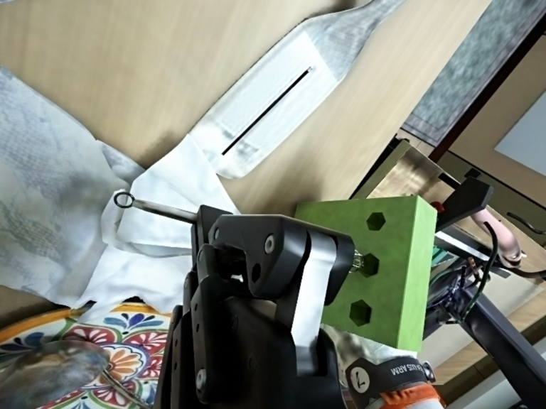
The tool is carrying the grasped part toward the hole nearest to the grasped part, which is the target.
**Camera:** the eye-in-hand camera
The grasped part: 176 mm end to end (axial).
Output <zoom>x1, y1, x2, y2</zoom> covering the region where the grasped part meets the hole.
<zoom>310, 200, 410, 300</zoom>
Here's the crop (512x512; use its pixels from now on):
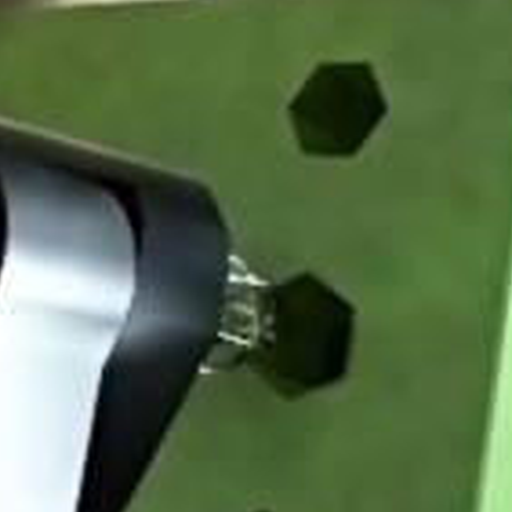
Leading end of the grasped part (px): [268, 324]
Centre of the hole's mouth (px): [297, 335]
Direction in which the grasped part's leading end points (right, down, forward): [0.86, 0.28, 0.43]
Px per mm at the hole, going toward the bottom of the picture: 6.7
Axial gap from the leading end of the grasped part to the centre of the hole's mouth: 3 mm
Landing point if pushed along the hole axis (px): [278, 328]
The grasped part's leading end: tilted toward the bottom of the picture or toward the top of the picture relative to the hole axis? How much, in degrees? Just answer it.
Up, 6°
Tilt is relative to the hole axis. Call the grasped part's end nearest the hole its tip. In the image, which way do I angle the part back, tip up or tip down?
Tip down
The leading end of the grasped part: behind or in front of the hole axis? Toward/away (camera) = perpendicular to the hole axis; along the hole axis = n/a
Behind
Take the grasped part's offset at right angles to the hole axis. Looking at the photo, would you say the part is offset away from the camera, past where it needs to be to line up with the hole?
Yes
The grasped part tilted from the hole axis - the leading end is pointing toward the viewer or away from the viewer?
Toward
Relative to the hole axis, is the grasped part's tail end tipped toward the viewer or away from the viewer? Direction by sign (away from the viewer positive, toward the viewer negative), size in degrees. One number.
10
